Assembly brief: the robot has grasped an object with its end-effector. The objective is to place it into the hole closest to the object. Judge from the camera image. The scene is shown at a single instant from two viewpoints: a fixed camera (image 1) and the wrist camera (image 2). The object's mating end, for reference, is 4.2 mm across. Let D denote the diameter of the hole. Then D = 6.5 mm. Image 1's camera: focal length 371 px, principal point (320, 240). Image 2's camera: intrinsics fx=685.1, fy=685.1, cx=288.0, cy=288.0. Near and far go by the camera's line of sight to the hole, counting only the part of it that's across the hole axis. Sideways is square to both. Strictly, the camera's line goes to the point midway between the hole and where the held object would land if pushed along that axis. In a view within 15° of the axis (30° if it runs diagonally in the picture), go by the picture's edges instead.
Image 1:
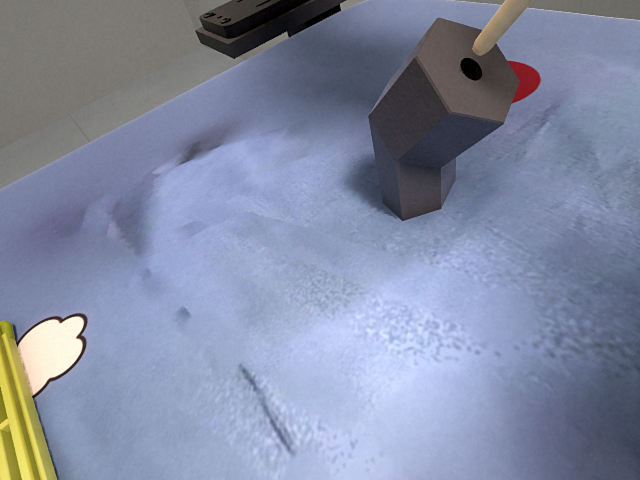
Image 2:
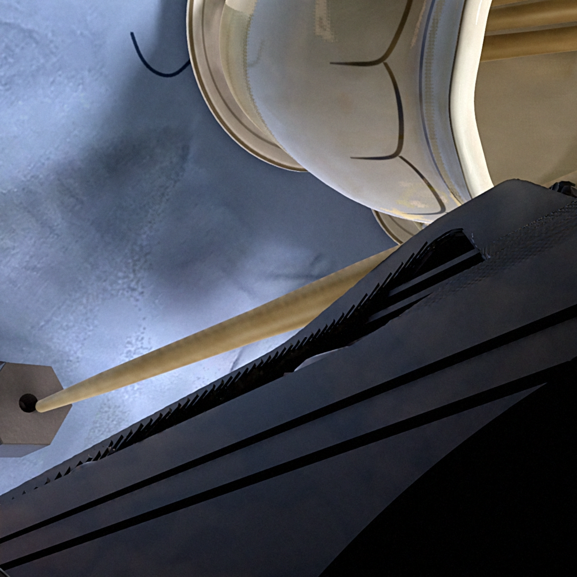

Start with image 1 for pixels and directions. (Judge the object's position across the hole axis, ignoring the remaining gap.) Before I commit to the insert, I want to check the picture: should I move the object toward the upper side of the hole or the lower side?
Move it toward the lower side in the picture.
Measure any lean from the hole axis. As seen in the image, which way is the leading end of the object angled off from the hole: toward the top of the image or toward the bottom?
bottom
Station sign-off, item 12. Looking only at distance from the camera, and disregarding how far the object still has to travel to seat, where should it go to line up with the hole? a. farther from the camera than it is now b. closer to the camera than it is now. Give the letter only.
a
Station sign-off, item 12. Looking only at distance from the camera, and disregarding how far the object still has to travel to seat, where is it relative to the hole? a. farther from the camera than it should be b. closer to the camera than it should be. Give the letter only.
b
